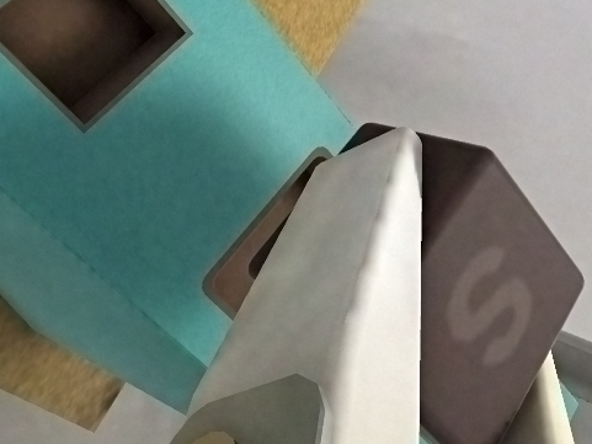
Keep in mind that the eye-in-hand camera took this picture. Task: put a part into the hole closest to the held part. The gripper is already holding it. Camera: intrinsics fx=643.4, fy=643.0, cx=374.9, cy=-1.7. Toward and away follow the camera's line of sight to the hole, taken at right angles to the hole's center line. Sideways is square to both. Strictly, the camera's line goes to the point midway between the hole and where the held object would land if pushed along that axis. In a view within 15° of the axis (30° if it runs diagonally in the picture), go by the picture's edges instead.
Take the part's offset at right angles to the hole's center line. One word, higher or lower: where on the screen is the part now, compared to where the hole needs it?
higher

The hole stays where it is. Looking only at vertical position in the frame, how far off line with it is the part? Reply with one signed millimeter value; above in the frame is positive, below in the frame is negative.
+6.8 mm

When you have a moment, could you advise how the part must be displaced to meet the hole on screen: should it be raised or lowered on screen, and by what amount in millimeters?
Lowered, 6.8 mm

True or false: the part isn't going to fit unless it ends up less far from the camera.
False

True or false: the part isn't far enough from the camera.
True
